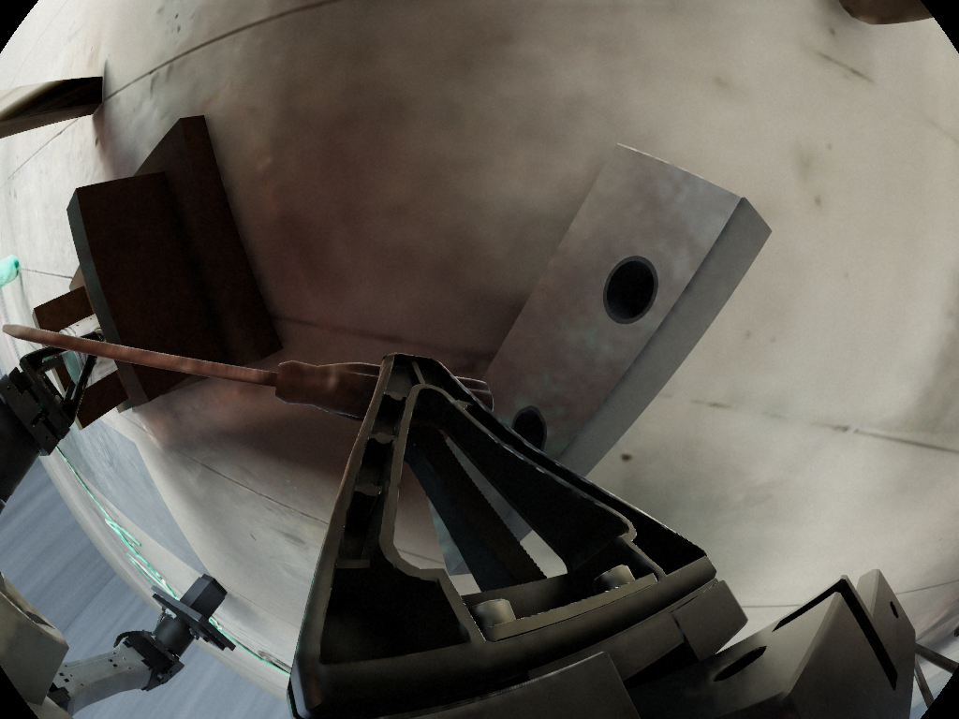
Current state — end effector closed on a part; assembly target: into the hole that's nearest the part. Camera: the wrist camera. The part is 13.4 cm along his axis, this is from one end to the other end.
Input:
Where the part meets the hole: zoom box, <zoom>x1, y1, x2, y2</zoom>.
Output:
<zoom>300, 290, 620, 610</zoom>
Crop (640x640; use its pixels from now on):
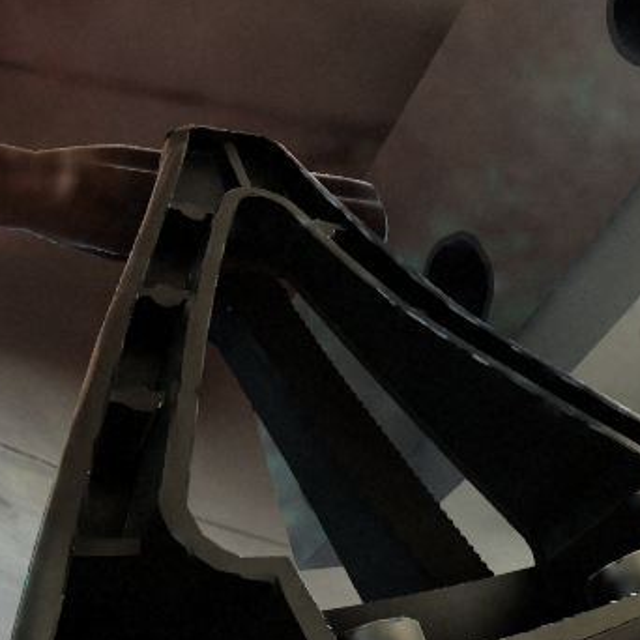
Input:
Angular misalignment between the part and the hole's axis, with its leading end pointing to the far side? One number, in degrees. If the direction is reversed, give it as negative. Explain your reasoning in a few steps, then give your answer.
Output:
Leading end at [370, 233]
30 mm back along its center line: [158, 208]
If it were straight, that would be at [159, 205]
The difference has a component of 0.8 px to the far side
At about 2.24 px/mm, that's 0.8 / 2.24 = 0.4 mm
Its rear end leans asin(0.4 / 30) = 1° that way, so its leading end points to the near side
Answer: -1
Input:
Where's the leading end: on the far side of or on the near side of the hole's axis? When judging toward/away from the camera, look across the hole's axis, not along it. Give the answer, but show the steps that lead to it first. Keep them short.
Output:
Leading end at [370, 233], hole at [454, 290]
Gap along the axis ≈ 14.2 mm
Pushed straight in, it lands at [451, 243]
Its miss has a component of 7.5 px to the far side
Scale that way ≈ 4.16 px/mm
Offset = 7.5 / 4.16 = 1.8 mm
Answer: far side
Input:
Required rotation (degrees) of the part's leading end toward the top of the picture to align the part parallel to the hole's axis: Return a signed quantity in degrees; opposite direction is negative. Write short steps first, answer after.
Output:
Leading end at [370, 233]
30 mm back along its center line: [158, 208]
If it were straight, that would be at [159, 205]
The difference has a component of 3.5 px toward the bottom of the picture
At about 8.22 px/mm, that's 3.5 / 8.22 = 0.4 mm
Its rear end leans asin(0.4 / 30) = 1° that way, so its leading end points toward the top of the picture
Answer: -1
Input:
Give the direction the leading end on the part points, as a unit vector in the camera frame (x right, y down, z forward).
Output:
[0.86, 0.15, 0.48]
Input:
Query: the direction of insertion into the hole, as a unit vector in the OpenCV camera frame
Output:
[0.85, 0.17, 0.49]
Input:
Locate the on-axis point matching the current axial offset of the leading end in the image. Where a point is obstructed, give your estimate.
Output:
[371, 284]
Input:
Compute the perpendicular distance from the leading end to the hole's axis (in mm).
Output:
7.1
